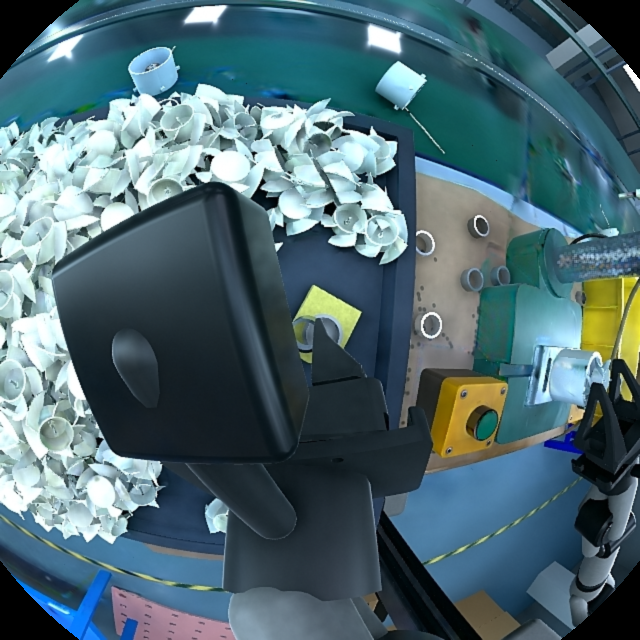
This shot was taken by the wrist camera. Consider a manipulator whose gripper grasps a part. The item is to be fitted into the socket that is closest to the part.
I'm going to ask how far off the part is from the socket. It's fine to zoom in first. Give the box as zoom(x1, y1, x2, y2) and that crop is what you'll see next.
zoom(270, 280, 390, 400)
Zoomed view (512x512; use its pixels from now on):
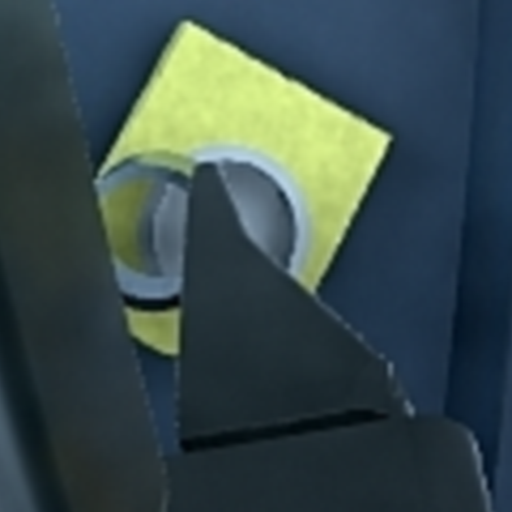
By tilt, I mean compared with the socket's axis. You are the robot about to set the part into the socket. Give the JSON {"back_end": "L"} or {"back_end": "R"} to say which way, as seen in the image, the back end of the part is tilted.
{"back_end": "L"}
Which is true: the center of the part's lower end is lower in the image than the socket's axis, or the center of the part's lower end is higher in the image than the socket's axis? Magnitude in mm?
2.6 mm higher
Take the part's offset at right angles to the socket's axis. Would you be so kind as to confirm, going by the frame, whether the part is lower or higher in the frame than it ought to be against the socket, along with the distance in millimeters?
Higher, 2.6 mm
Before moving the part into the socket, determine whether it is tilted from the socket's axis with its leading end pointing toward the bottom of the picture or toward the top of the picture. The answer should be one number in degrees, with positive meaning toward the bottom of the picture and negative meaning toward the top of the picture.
-11
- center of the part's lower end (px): (160, 221)
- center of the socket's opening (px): (225, 233)
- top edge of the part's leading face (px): (157, 150)
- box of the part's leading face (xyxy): [89, 150, 232, 290]
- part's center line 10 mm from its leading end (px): (150, 237)
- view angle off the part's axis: 17°
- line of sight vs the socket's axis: 13°
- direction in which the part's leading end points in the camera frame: [0.11, -0.20, 0.97]
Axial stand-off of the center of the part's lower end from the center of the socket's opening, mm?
Hard to tell from nearly end-on: probably 1 to 22 mm. A side view would help.
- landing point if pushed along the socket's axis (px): (152, 219)
